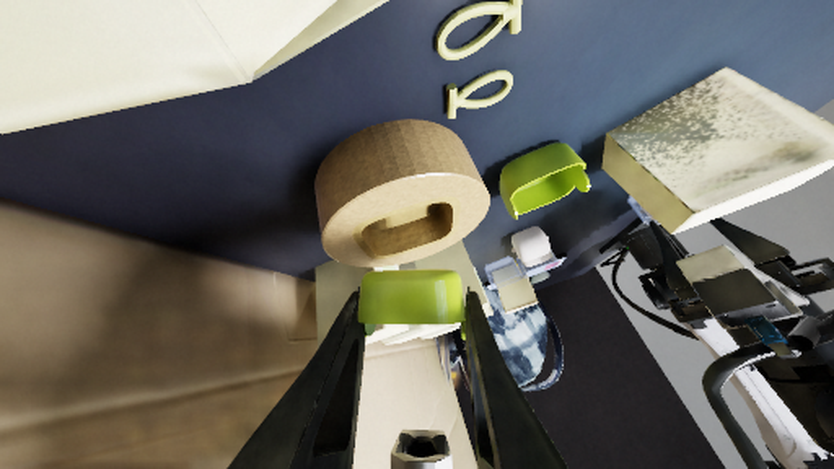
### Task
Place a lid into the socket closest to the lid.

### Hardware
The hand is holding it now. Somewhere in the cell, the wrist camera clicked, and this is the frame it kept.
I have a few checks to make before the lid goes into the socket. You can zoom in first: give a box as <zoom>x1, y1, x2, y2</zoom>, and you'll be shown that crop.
<zoom>220, 150, 450, 380</zoom>
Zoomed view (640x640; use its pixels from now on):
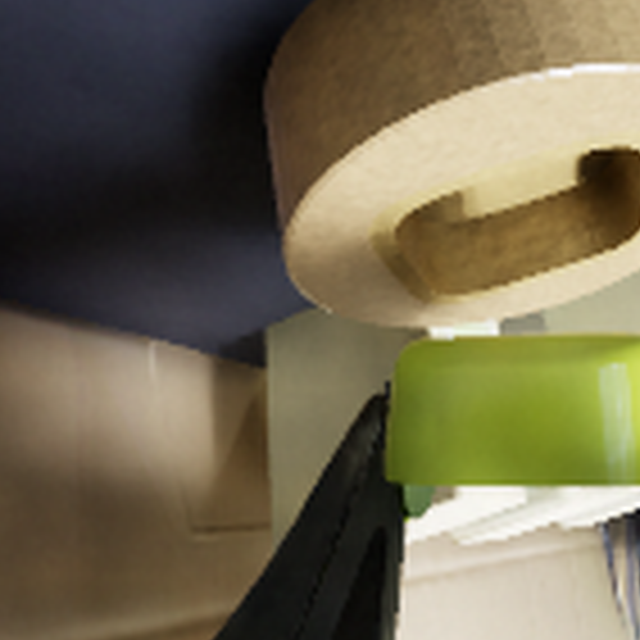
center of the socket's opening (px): [531, 230]
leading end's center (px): [540, 334]
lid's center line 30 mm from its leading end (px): [543, 518]
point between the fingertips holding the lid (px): [539, 408]
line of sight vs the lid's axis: 88 degrees
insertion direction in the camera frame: [-0.28, -0.86, 0.43]
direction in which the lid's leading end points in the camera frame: [-0.02, -0.98, 0.17]

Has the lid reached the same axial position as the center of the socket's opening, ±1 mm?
no
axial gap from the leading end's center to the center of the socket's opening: 21.8 mm
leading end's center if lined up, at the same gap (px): [564, 335]
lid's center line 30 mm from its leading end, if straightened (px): [593, 514]
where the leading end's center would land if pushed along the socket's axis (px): [507, 227]

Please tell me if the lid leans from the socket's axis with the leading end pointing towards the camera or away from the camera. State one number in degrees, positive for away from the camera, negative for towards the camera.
-16

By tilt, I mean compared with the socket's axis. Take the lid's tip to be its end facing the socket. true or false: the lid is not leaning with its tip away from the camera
true

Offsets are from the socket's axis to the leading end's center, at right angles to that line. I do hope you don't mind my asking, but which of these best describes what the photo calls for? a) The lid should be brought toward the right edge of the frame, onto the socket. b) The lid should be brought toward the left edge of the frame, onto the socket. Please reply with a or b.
a

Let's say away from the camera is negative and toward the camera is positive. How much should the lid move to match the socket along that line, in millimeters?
-4.2 mm

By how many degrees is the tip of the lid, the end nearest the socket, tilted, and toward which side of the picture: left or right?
16° to the right

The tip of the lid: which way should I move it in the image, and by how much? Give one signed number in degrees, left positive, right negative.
16°

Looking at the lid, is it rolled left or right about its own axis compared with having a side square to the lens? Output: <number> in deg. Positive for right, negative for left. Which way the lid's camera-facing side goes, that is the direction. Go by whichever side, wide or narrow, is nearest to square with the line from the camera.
-13

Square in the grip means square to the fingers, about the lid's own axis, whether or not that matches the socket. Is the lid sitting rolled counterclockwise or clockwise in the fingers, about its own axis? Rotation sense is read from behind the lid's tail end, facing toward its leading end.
counterclockwise

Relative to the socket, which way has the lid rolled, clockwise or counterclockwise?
counterclockwise
